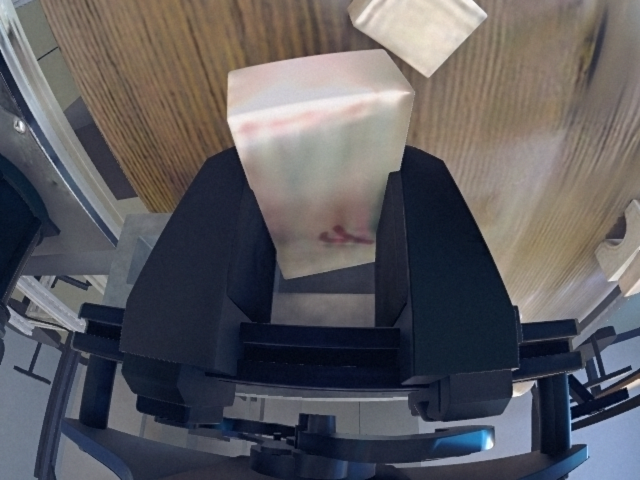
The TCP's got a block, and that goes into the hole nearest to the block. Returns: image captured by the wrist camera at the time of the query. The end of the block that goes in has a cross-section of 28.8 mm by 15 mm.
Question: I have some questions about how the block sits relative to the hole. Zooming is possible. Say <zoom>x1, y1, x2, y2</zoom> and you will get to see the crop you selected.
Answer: <zoom>130, 0, 500, 370</zoom>
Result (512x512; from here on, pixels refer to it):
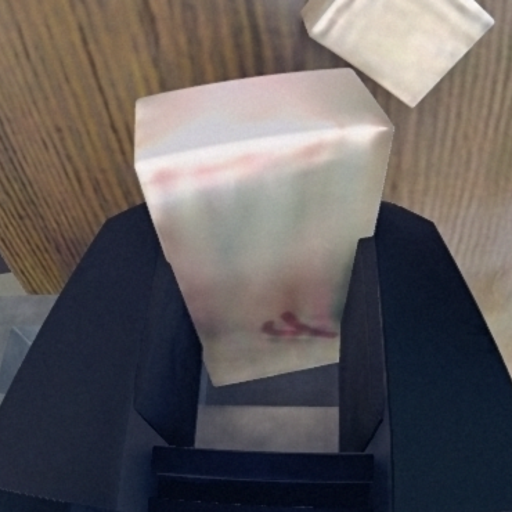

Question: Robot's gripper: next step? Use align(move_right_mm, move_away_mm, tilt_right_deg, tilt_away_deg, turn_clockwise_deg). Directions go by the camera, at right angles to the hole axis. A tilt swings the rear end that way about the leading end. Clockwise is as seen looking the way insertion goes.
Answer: align(-0.4, -4.0, 1, -2, 13)

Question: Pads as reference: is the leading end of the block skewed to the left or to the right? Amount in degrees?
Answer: 0°

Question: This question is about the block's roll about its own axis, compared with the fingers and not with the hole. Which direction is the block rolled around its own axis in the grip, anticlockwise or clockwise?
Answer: Anticlockwise

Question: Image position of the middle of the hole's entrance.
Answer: (271, 365)

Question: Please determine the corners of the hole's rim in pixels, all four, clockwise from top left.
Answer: (201, 327), (343, 328), (347, 406), (194, 404)

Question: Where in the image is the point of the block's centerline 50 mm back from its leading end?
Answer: (261, 164)

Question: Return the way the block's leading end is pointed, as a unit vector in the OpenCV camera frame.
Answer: [0.05, 0.49, 0.87]

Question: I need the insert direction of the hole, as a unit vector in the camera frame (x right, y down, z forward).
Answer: [0.03, 0.46, 0.89]

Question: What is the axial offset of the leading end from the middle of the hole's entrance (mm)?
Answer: 2.2 mm

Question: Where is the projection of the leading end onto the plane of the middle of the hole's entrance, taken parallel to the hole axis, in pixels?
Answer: (272, 349)

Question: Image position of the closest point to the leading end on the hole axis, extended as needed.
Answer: (271, 361)

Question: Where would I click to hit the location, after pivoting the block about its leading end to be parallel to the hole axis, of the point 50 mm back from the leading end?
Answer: (267, 172)

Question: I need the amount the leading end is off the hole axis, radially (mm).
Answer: 4.0 mm
